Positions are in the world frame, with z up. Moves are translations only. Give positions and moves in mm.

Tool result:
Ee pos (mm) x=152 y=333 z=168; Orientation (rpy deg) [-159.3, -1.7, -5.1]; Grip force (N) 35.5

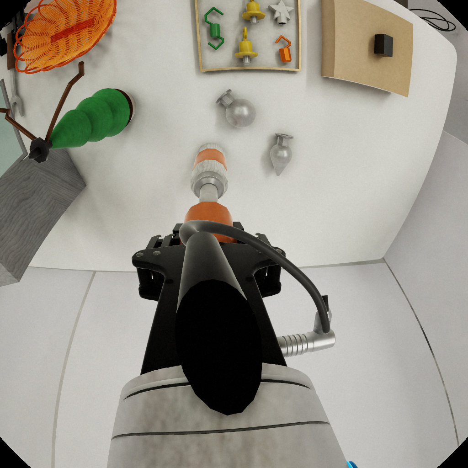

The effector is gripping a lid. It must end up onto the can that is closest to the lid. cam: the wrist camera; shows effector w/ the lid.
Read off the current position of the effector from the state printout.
x=152 y=333 z=168
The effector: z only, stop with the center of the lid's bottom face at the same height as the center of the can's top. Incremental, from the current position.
x=0 y=0 z=-27
